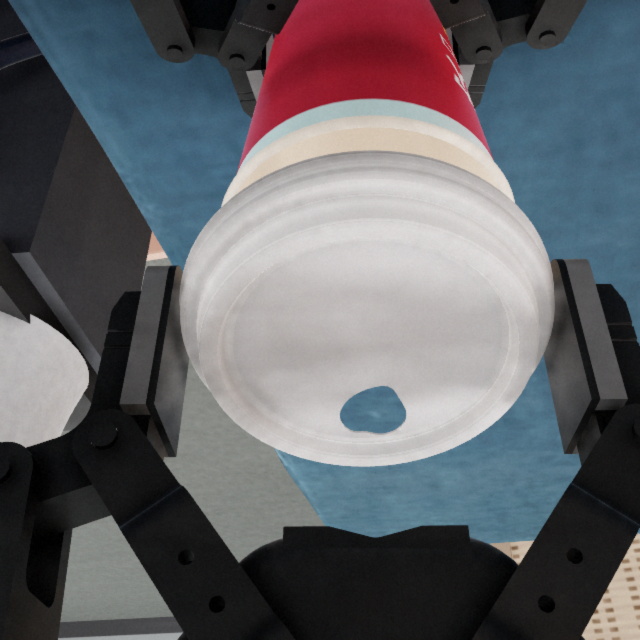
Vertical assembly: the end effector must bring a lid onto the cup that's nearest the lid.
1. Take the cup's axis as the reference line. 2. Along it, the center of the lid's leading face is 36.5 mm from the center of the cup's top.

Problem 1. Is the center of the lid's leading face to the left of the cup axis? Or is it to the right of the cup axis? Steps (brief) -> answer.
Leading end at [364, 317], cup at [366, 238]
Gap along the axis ≈ 36.5 mm
Pushed straight on, it lands at [360, 201]
Its miss has a component of 4.5 px to the left
Scale that way ≈ 3.82 px/mm
Offset = 4.5 / 3.82 = 1.2 mm
Answer: Left
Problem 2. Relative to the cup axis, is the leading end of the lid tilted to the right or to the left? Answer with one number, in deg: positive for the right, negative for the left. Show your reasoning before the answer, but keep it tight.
Leading end at [364, 317]
10 mm back along its center line: [366, 347]
If it were straight, that would be at [366, 354]
The difference has a component of 0.6 px to the right
At about 4.64 px/mm, that's 0.6 / 4.64 = 0.1 mm
Its back end leans asin(0.1 / 10) = 1° that way, so its leading end points to the left
Answer: -1
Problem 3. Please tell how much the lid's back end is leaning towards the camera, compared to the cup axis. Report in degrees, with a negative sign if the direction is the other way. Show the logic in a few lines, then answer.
If it were straight, the lid would be seen about 54° from end-on
It's seen about 41° from end-on
Its back end leans 54 - 41 = 13° nearer to the camera, so its leading end points further from the camera
Answer: 13
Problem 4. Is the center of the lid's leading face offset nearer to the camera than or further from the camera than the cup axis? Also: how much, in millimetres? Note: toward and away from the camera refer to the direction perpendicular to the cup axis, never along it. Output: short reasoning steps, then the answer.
Leading end at [364, 317], cup at [366, 238]
Gap along the axis ≈ 36.5 mm
Pushed straight on, it lands at [360, 201]
Its miss has a component of 38.0 px nearer to the camera
Scale that way ≈ 2.65 px/mm
Offset = 38.0 / 2.65 = 14.3 mm
Answer: Nearer, 14.3 mm
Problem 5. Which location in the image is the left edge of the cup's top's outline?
[220, 245]
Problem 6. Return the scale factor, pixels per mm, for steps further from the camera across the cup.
2.5
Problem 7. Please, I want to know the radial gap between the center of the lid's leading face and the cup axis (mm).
14.4 mm
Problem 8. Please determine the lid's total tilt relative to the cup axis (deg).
13°
